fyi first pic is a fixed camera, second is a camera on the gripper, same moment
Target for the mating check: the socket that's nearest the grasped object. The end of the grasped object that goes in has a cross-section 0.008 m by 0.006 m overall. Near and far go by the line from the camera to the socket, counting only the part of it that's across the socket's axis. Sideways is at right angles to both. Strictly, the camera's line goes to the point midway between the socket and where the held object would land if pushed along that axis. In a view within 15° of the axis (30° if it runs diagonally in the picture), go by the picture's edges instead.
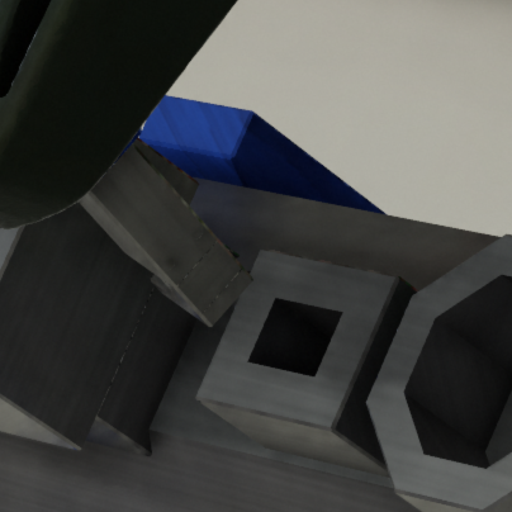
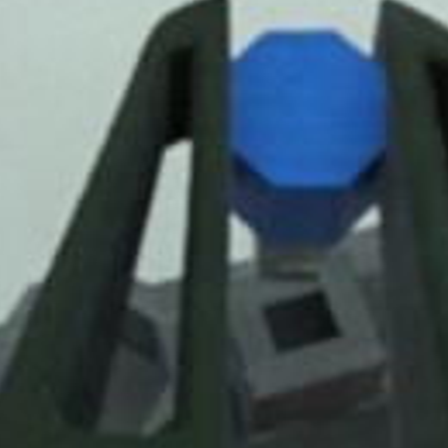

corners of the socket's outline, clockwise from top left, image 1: (275, 297), (343, 311), (315, 377), (247, 362)
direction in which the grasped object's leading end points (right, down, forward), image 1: [0.48, 0.52, 0.71]
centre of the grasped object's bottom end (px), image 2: (286, 256)
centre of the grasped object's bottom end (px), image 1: (208, 287)

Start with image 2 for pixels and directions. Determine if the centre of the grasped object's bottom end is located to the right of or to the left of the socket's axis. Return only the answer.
left

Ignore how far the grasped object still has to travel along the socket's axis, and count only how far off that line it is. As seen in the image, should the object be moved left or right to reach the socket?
Right
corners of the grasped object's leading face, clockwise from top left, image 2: (252, 232), (319, 231), (322, 281), (253, 281)
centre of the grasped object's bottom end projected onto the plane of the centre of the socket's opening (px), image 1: (305, 357)
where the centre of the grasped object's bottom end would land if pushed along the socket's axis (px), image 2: (279, 313)

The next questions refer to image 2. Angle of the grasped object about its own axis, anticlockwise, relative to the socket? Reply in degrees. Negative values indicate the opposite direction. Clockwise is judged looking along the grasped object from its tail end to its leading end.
-17

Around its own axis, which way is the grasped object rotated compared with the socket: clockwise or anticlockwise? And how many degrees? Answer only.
17° clockwise
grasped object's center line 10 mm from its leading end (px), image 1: (155, 228)
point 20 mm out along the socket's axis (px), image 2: (312, 246)
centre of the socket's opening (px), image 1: (295, 337)
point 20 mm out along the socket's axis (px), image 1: (168, 245)

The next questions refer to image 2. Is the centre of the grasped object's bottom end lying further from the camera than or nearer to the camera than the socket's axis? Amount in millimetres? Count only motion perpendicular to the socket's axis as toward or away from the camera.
0 mm
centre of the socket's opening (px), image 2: (300, 321)

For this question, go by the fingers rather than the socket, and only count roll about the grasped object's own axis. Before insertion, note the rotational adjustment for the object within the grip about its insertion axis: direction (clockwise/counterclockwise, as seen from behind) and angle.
Clockwise, 3°

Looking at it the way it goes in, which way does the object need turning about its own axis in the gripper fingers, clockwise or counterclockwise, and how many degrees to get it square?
3° clockwise

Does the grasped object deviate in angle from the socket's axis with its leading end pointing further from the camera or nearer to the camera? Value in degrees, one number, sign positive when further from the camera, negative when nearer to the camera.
+9

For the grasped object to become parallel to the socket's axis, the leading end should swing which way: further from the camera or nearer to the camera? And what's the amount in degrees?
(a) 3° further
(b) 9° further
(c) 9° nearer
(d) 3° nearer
c
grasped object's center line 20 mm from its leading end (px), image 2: (294, 194)

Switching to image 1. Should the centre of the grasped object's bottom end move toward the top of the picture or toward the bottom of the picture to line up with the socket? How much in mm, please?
1 mm up

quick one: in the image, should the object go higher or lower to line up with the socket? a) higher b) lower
a

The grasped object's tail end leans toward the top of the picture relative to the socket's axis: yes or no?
yes

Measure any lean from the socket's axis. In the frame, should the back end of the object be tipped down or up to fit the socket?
down
